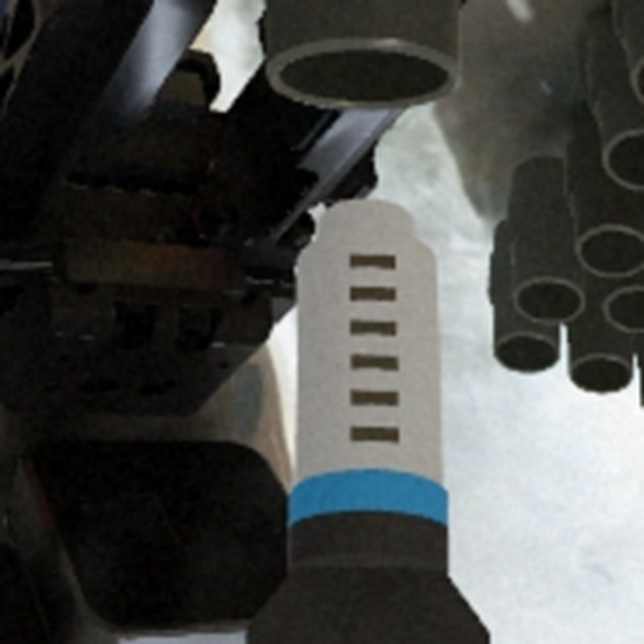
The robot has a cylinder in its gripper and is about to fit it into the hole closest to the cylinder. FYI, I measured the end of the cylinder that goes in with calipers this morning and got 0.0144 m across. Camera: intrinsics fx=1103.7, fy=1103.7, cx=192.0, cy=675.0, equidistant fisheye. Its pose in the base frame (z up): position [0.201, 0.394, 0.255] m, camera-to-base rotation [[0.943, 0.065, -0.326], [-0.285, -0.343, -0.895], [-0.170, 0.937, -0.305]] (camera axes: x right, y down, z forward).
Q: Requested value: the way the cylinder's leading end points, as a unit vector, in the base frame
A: [-0.07, 0.23, -0.97]
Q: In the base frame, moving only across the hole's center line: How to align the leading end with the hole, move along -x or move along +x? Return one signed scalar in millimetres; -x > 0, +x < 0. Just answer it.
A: 0
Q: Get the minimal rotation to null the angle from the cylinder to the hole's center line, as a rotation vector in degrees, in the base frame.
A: [17, -3, -2]
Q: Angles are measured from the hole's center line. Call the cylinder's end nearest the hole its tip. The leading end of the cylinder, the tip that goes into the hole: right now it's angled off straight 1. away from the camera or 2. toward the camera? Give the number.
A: 1
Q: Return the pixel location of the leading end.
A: (366, 222)
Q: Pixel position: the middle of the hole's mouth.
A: (363, 81)
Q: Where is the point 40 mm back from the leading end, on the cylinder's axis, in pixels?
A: (368, 592)
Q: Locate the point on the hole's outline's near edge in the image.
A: (362, 50)
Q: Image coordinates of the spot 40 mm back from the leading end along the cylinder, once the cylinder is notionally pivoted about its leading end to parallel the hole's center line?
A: (363, 596)
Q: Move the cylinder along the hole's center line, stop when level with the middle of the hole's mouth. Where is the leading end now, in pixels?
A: (363, 83)
